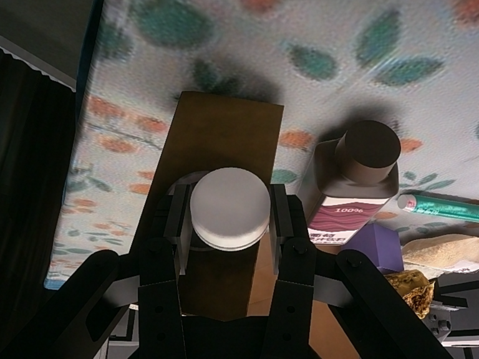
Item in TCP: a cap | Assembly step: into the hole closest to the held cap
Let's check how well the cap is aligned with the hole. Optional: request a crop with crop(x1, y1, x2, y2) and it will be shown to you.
crop(120, 110, 330, 320)
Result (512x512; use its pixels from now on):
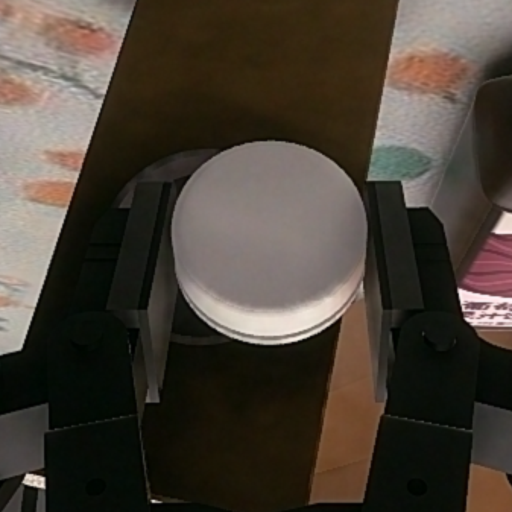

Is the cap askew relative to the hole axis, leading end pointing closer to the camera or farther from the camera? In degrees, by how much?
Closer, 5 deg

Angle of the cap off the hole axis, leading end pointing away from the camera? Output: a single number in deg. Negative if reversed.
-5

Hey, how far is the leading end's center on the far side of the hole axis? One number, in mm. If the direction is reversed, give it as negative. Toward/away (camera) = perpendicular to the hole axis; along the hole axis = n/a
-7.1

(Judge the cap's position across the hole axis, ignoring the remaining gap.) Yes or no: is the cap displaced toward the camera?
Yes

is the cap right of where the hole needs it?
yes

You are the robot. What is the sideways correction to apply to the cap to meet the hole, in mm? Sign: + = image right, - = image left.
-12.8 mm

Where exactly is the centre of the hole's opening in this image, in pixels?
(204, 242)

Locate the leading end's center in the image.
(270, 253)

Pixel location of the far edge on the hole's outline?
(194, 156)

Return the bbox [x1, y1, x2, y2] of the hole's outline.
[107, 155, 301, 337]

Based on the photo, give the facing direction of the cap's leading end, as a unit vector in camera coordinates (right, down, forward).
[0.00, 0.50, 0.86]

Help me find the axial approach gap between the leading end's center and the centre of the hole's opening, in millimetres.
7.0 mm

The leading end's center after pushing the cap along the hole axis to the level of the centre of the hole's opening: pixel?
(271, 265)

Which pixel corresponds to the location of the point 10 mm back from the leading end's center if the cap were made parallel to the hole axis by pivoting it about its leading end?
(269, 235)
